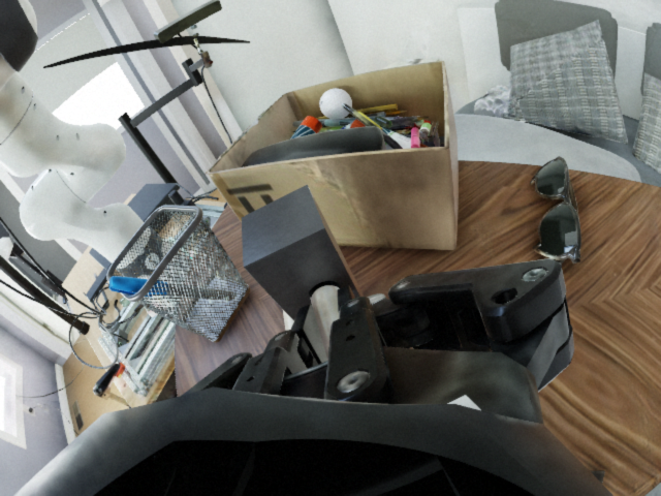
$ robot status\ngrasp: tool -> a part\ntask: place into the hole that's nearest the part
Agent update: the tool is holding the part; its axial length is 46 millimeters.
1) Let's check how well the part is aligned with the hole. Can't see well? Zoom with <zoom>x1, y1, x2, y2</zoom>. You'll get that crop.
<zoom>280, 240, 390, 350</zoom>
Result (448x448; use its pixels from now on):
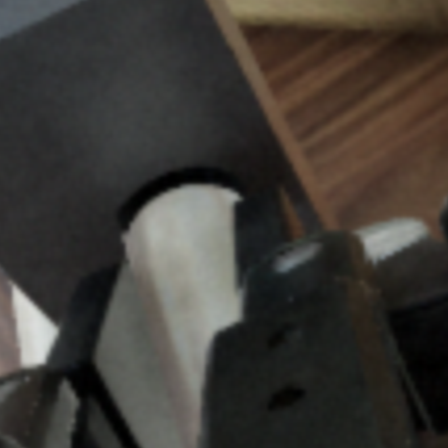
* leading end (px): (185, 226)
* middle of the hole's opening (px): (181, 212)
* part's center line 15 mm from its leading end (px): (212, 308)
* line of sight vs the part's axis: 48°
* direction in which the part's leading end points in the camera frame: [-0.25, -0.58, 0.77]
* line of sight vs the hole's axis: 52°
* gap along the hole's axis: 3 mm
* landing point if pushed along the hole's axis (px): (179, 209)
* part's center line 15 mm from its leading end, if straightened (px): (213, 314)
